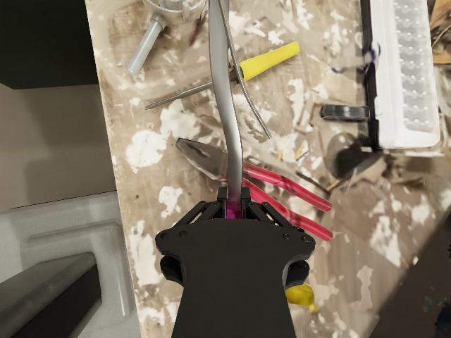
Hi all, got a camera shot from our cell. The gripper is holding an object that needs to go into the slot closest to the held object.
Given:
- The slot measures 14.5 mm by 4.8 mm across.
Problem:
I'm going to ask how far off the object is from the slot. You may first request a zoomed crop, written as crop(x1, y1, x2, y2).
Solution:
crop(190, 140, 290, 240)
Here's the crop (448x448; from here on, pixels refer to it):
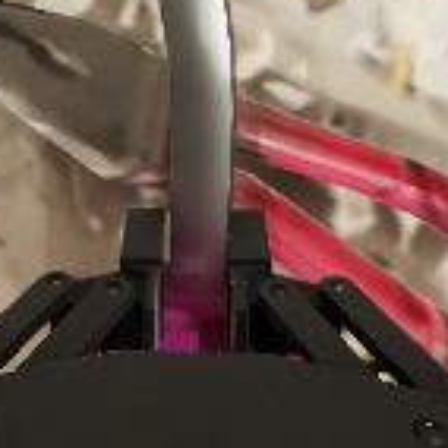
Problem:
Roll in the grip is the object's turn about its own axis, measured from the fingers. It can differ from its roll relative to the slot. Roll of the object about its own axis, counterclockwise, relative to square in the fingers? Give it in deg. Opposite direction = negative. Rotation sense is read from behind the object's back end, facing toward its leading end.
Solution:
-4
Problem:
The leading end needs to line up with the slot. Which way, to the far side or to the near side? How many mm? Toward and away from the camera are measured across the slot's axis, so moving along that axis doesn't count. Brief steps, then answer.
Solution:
Leading end at (197, 291), slot at (197, 325)
Gap along the axis ≈ 5.5 mm
Pushed straight in, it lands at (197, 314)
Its miss has a component of 10.5 px to the far side
Scale that way ≈ 2.69 px/mm
Offset = 10.5 / 2.69 = 3.9 mm
Answer: near side, 3.9 mm
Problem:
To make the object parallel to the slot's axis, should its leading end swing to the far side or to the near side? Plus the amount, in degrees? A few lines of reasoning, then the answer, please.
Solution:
If it were straight, the object would be seen about 60° from end-on
It's seen about 52° from end-on
Its back end leans 60 - 52 = 8° to the near side, so its leading end points to the far side
Answer: near side, 8°
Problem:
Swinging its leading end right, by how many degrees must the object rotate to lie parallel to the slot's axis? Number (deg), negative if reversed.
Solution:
-3
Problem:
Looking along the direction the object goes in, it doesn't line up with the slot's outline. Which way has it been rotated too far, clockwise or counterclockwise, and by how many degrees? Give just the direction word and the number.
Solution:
clockwise 14
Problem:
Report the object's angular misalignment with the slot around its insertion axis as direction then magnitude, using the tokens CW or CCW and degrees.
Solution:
CW 14
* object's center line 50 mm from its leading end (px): (182, 62)
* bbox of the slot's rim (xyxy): [161, 316, 233, 333]
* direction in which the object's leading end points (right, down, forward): [0.07, 0.89, 0.44]
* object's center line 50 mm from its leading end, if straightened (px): (199, 51)
